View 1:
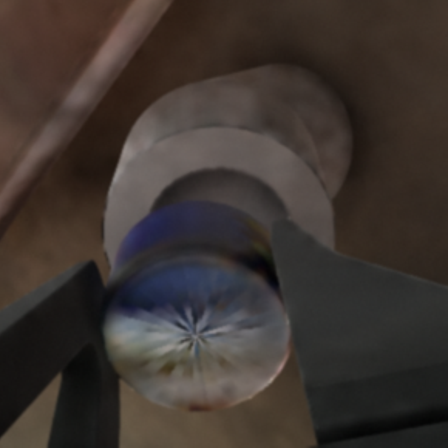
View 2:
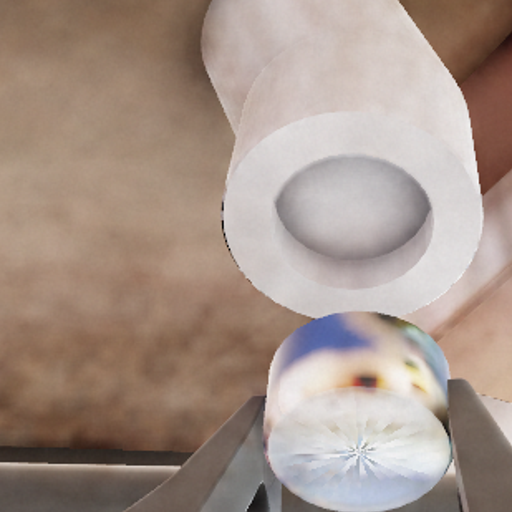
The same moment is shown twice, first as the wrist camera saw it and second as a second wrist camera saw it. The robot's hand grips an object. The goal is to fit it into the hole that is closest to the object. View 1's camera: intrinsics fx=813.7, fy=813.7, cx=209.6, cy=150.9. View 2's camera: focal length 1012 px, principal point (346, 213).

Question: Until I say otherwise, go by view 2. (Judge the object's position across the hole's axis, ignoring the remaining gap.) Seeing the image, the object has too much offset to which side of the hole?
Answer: The right

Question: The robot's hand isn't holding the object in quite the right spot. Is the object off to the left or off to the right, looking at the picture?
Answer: It's off to the right.

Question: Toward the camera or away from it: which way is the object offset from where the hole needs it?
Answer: Away

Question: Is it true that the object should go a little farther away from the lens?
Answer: No
